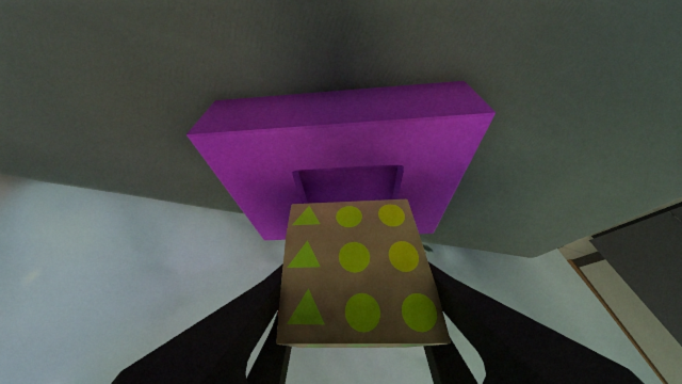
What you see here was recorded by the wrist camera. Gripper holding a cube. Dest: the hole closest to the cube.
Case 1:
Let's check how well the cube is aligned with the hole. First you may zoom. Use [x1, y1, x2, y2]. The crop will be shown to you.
[210, 124, 470, 384]
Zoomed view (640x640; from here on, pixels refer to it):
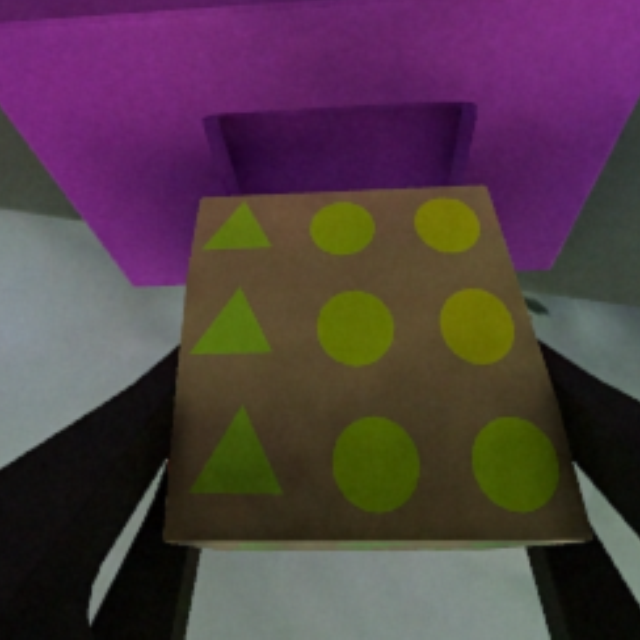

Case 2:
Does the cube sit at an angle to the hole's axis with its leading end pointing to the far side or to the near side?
near side

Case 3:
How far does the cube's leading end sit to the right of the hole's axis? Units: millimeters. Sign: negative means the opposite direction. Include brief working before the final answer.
Leading end at (347, 258), hole at (343, 194)
Gap along the axis ≈ 19.7 mm
Pushed straight in, it lands at (344, 193)
Its miss has a component of 1.1 px right
Scale that way ≈ 3.76 px/mm
Offset = 1.1 / 3.76 = 0.3 mm
=> 0.3
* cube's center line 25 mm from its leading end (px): (351, 364)
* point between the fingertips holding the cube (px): (354, 336)
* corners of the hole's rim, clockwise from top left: (197, 115), (480, 98), (448, 251), (248, 260)
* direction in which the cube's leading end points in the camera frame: [0.00, -0.79, 0.61]
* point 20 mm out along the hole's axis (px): (346, 259)
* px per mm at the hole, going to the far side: 2.3
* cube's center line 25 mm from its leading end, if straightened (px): (351, 362)
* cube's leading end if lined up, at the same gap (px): (346, 258)
